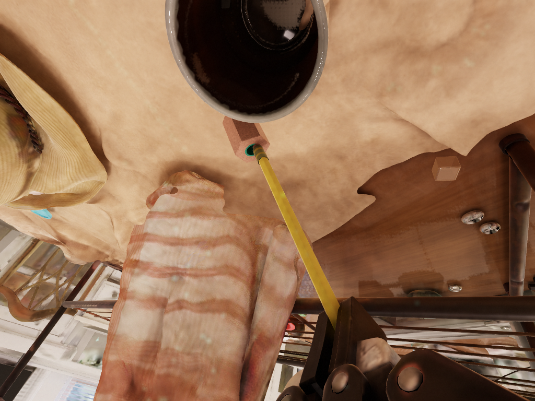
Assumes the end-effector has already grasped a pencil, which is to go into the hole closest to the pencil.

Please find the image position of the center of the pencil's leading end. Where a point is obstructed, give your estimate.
[256, 146]

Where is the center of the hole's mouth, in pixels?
[253, 150]

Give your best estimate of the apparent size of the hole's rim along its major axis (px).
14

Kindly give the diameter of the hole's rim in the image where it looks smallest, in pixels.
9

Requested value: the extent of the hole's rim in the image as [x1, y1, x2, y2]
[246, 144, 259, 155]

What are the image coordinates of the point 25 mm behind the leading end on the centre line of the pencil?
[266, 167]

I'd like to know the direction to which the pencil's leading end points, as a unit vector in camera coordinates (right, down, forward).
[-0.30, -0.72, 0.63]

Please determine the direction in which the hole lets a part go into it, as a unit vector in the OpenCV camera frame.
[-0.35, -0.80, 0.49]

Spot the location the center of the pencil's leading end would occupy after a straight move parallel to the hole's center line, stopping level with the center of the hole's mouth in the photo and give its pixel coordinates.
[255, 145]

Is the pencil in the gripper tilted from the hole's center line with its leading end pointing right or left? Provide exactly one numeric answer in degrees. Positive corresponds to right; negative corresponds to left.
0

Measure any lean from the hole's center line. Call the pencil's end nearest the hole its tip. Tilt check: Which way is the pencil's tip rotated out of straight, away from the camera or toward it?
The tip is rotated 9° away from the camera.

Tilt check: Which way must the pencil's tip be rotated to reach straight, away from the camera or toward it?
The tip must be rotated 9° toward the camera.

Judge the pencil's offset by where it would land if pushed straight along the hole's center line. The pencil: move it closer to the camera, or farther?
Farther
